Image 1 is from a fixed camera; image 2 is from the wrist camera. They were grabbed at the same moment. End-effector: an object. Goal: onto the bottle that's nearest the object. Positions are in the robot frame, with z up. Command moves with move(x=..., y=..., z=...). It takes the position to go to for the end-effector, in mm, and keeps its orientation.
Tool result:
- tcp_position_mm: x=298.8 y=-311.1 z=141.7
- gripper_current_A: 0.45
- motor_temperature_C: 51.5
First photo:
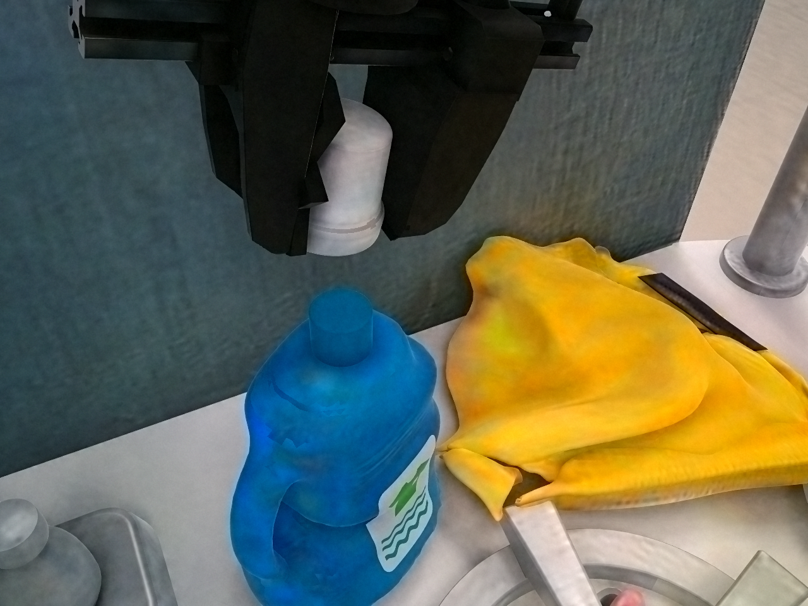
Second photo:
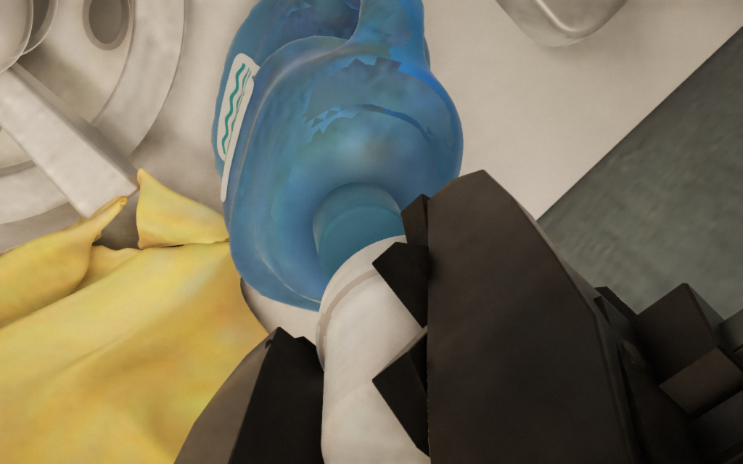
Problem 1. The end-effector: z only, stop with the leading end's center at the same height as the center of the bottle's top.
move(x=298.8, y=-311.1, z=113.7)
